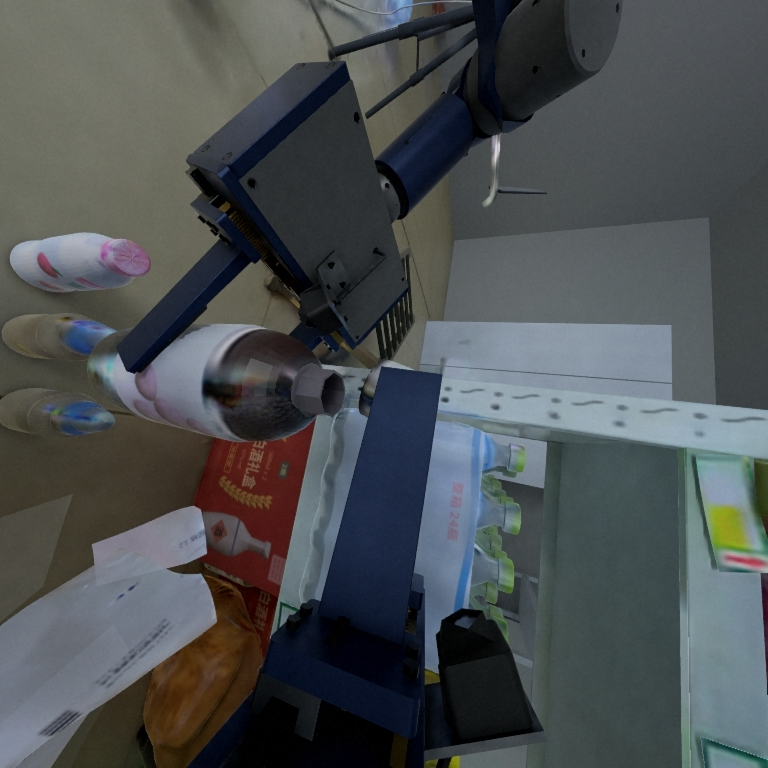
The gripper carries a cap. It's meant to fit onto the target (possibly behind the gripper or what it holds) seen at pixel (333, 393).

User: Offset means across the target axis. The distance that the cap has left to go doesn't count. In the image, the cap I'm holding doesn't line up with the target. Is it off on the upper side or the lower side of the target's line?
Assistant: upper

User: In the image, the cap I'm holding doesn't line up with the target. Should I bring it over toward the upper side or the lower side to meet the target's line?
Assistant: lower

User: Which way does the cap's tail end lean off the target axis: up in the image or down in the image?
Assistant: Down

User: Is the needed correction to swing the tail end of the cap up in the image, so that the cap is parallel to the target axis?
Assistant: Yes

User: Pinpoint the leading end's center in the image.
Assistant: (375, 387)

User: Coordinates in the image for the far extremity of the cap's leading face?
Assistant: (385, 389)

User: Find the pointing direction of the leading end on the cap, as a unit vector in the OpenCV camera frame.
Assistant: [-0.87, -0.37, 0.33]

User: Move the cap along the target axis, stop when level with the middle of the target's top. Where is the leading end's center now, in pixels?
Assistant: (335, 382)

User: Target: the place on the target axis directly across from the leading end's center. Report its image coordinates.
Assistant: (373, 399)

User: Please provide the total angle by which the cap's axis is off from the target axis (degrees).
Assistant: 15.9
